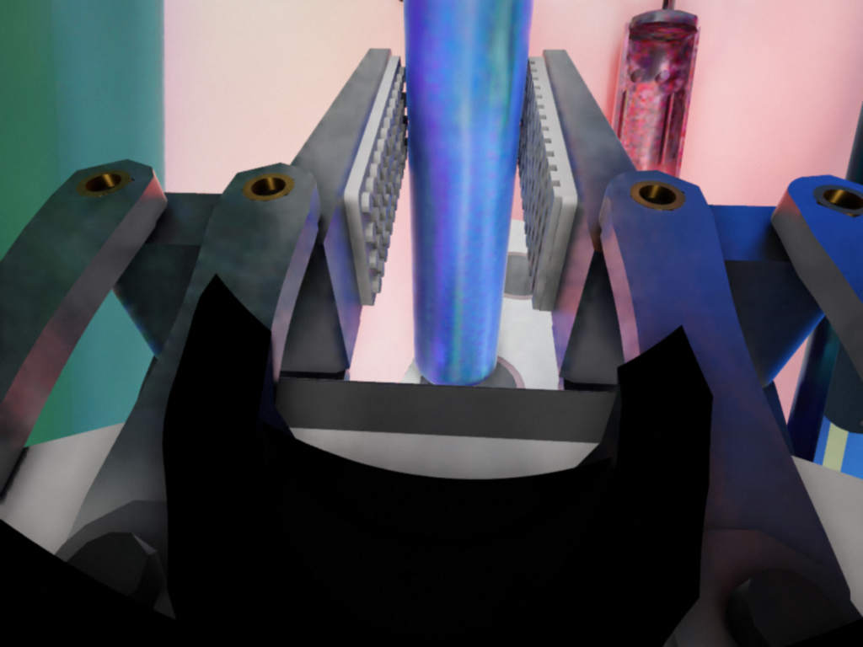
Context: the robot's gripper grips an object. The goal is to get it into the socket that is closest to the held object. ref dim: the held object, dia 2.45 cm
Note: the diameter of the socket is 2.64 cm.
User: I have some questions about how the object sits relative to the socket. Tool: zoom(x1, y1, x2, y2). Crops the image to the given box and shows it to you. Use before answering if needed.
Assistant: zoom(180, 40, 650, 510)
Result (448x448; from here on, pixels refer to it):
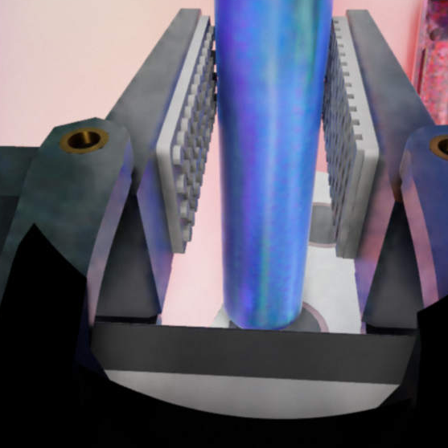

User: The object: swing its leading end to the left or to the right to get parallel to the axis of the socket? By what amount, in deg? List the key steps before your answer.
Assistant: Leading end at (262, 309)
50 mm back along its center line: (267, 163)
If it were straight, that would be at (269, 169)
The difference has a component of 2.9 px to the left
At about 3.98 px/mm, that's 2.9 / 3.98 = 0.7 mm
Its rear end leans asin(0.7 / 50) = 1° that way, so its leading end points to the right
=> 1 degree left

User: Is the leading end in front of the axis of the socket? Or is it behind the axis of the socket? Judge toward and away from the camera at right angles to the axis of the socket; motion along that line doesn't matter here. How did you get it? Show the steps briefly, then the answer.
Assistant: Leading end at (262, 309), socket at (278, 330)
Gap along the axis ≈ 2.2 mm
Pushed straight in, it lands at (262, 314)
Its miss has a component of 14.8 px away from the viewer
Scale that way ≈ 2.34 px/mm
Offset = 14.8 / 2.34 = 6.3 mm
=> behind

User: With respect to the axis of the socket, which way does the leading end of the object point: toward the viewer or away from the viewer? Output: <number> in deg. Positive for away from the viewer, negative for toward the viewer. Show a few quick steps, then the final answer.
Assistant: If it were straight, the object would be seen about 44° from end-on
It's seen about 48° from end-on
Its rear end leans 48 - 44 = 4° away from the viewer, so its leading end points toward the viewer
=> -4
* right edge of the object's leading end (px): (300, 311)
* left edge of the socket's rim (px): (235, 326)
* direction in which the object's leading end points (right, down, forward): [0.00, 0.79, 0.61]
